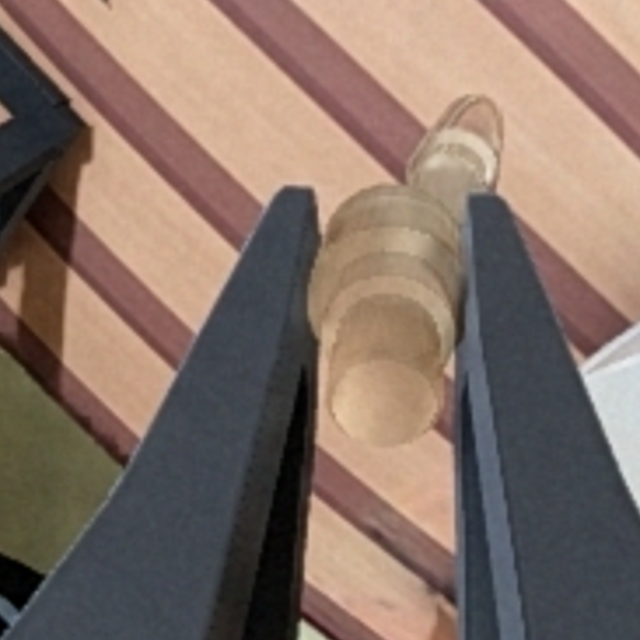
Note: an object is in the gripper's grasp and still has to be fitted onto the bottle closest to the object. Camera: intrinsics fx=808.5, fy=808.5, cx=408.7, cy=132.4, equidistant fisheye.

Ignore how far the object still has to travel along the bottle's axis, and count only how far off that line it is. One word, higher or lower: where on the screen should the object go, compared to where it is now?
lower
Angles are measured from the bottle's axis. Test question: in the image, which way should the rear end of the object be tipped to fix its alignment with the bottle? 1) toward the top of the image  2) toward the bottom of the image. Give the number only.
1
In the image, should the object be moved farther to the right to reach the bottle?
Yes
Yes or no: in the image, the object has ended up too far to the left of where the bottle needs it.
Yes
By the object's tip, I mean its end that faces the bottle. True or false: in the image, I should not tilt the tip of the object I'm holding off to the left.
True
